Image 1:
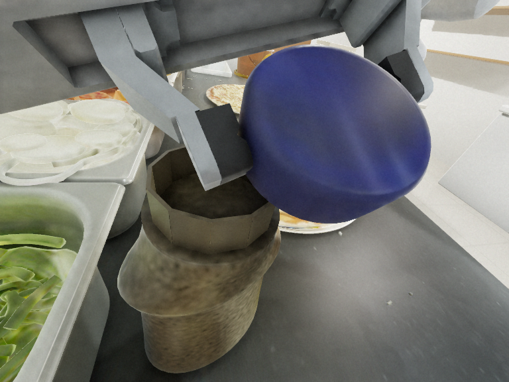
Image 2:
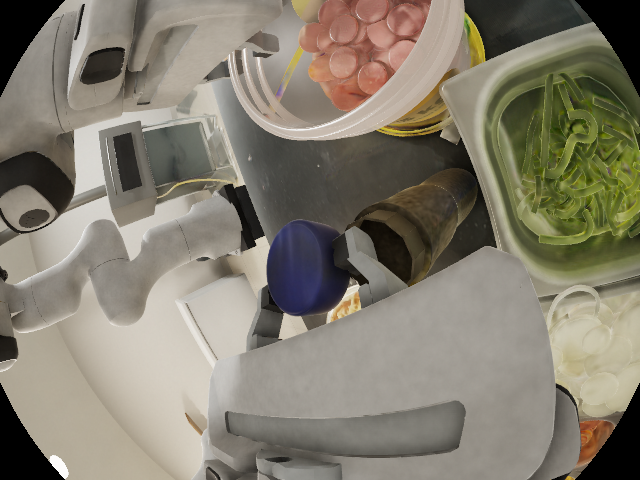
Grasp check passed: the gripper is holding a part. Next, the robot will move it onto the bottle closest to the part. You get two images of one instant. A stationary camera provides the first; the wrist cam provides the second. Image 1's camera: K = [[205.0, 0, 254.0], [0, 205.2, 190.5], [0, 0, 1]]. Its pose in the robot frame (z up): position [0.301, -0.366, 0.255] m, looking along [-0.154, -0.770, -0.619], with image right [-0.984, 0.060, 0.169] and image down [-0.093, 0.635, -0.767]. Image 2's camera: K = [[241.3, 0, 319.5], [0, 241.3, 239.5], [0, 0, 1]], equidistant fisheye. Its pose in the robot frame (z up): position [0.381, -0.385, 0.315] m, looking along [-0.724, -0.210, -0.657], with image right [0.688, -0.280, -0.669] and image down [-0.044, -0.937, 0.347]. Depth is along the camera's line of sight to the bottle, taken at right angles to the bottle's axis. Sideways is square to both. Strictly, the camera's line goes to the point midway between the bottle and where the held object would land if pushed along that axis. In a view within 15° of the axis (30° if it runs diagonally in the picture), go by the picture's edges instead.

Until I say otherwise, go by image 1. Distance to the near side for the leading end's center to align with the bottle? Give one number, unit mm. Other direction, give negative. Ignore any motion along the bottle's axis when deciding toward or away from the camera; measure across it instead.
7.3

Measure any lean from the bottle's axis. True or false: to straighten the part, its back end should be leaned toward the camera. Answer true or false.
false

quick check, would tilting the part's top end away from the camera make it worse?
no
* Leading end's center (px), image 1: (313, 148)
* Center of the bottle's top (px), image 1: (217, 173)
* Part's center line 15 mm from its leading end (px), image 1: (334, 119)
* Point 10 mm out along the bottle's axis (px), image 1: (219, 150)
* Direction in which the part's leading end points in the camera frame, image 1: [-0.16, 0.39, 0.91]
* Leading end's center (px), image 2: (316, 269)
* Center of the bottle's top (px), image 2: (374, 259)
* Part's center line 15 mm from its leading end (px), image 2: (297, 267)
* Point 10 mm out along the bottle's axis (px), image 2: (365, 266)
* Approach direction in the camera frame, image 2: [0.67, -0.35, 0.66]
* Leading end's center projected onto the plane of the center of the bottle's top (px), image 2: (331, 259)
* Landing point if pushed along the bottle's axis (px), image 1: (300, 181)

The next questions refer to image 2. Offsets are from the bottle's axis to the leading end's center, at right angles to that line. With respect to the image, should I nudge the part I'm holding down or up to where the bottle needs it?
down

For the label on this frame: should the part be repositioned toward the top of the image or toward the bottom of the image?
Bottom

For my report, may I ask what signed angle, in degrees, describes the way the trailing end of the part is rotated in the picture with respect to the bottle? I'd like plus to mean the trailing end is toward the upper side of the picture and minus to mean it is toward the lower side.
+24°

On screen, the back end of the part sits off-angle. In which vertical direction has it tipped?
Up
